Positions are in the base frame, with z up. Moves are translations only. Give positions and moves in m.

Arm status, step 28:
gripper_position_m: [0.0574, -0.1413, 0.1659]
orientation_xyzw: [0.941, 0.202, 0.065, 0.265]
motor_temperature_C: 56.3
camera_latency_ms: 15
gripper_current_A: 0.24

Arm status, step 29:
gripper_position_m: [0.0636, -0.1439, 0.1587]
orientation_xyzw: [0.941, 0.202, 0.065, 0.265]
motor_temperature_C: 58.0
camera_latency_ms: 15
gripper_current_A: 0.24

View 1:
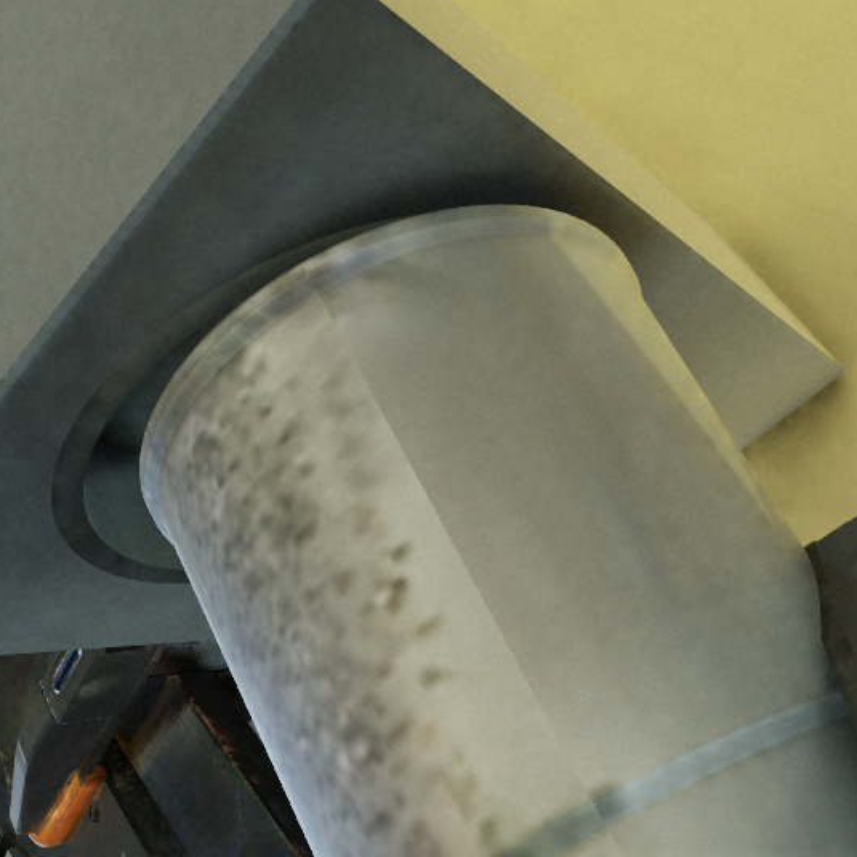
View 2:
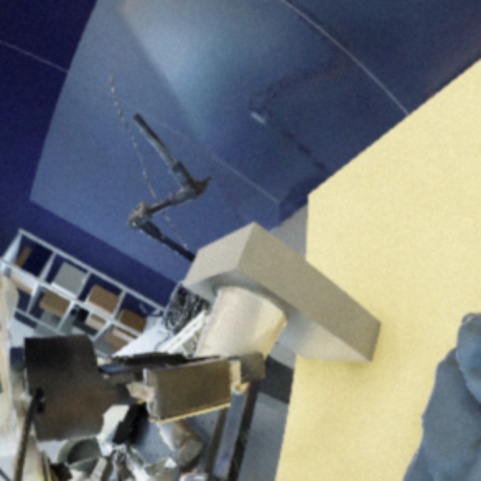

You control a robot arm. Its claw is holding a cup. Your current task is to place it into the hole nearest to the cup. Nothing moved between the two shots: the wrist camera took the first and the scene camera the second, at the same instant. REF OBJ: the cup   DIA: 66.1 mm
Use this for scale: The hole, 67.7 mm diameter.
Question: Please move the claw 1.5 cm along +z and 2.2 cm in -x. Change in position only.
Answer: [-0.0220, 0.0000, 0.0150]
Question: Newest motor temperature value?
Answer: 58.0 C
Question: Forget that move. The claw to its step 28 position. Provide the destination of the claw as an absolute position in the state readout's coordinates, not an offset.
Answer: [0.0574, -0.1413, 0.1659]
